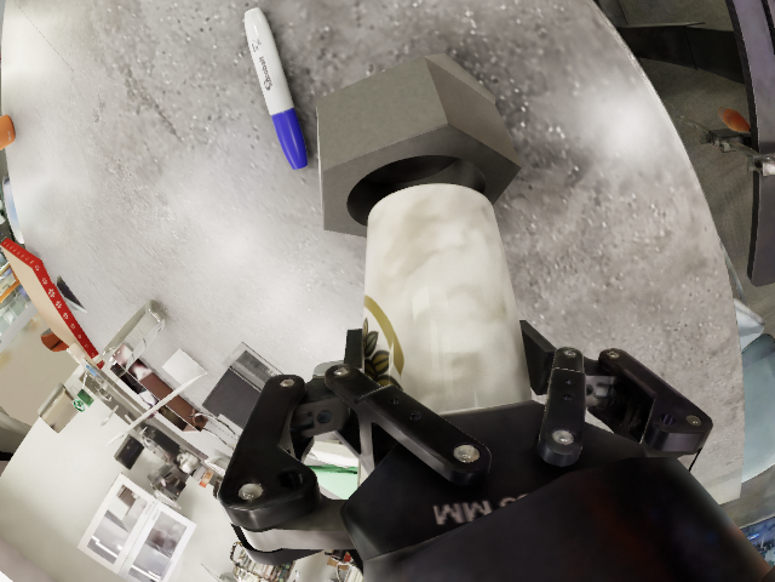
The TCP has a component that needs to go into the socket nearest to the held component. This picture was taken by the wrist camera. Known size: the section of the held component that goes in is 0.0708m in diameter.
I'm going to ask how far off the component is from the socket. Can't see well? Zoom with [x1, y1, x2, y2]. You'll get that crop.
[200, 30, 670, 500]
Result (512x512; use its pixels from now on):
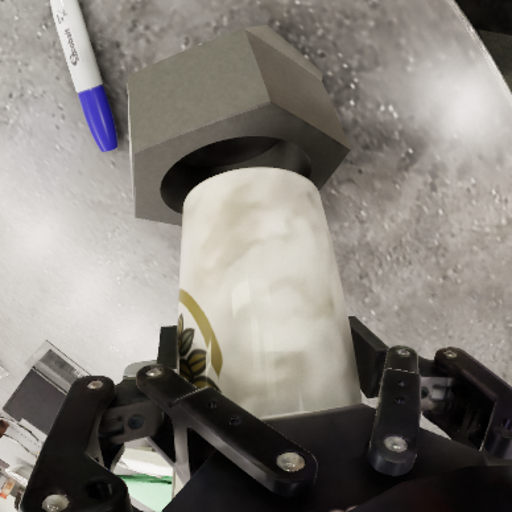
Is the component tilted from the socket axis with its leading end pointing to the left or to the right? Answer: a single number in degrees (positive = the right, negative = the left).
6
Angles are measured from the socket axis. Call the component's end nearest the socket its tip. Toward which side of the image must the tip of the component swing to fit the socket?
Left
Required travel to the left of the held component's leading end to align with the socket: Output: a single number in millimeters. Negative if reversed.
5.0
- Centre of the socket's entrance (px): (237, 184)
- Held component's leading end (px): (251, 200)
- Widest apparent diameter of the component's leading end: 132 px
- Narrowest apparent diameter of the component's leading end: 61 px
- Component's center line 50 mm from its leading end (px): (260, 302)
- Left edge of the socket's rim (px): (163, 201)
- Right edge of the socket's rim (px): (311, 169)
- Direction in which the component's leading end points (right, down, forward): [-0.05, -0.96, 0.26]
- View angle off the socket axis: 60°
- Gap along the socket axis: 10.8 mm
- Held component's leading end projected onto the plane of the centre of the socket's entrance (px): (246, 181)
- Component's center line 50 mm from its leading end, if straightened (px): (272, 300)
